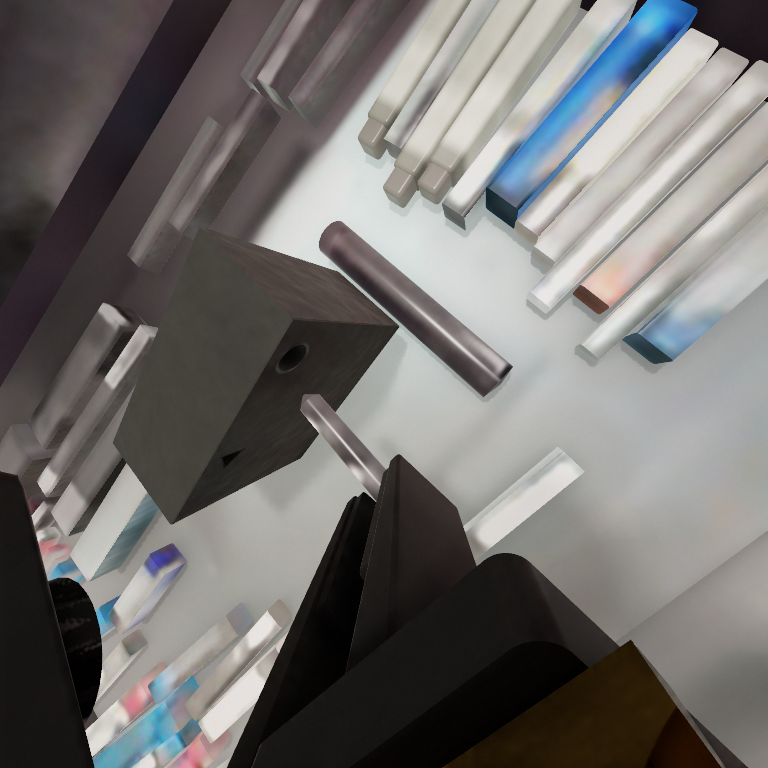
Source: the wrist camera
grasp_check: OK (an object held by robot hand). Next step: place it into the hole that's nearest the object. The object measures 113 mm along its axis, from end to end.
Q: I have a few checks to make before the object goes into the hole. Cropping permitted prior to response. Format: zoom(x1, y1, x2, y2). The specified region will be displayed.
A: zoom(220, 300, 370, 450)
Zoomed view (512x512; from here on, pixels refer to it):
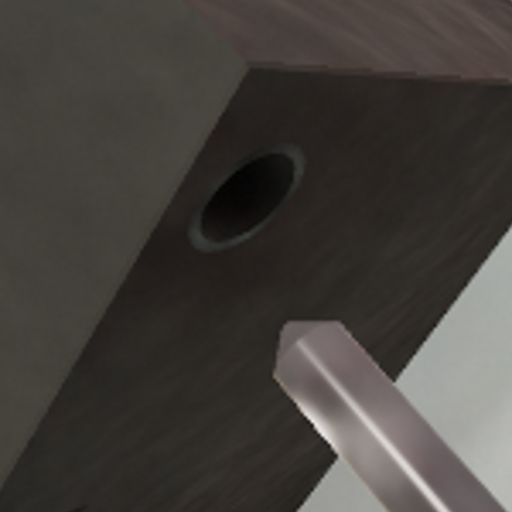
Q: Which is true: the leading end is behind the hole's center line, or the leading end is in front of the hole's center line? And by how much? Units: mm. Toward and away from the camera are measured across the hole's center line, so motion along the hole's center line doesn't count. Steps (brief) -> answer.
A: Leading end at (286, 325), hole at (248, 198)
Gap along the axis ≈ 11.6 mm
Pushed straight in, it lands at (209, 244)
Its miss has a component of 9.1 px away from the viewer
Scale that way ≈ 4.82 px/mm
Offset = 9.1 / 4.82 = 1.9 mm
Final answer: 1.9 mm behind
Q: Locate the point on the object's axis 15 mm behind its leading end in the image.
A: (385, 440)
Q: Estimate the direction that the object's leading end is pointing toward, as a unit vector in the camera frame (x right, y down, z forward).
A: [-0.67, -0.70, 0.24]
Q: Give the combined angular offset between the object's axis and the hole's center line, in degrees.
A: 2
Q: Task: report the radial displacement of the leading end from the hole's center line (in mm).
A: 6.1
